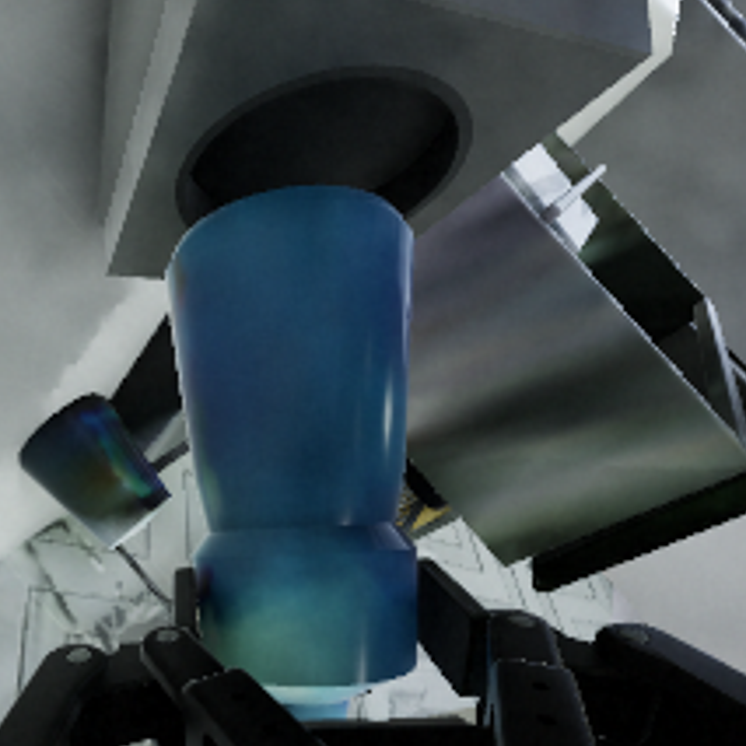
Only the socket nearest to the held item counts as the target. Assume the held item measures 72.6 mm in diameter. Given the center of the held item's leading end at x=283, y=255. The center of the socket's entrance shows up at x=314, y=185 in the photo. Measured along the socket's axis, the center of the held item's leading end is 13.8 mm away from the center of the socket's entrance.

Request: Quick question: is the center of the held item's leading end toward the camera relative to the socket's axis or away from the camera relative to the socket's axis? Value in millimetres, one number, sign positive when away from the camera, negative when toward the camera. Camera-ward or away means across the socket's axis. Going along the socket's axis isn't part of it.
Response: 8.7

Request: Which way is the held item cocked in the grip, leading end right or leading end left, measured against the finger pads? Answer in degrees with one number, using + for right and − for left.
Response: 0
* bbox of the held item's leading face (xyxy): [171, 183, 404, 303]
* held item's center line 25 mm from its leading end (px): x=287, y=336
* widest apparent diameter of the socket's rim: 282 px
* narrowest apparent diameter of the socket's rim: 160 px
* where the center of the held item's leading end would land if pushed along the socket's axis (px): x=280, y=210
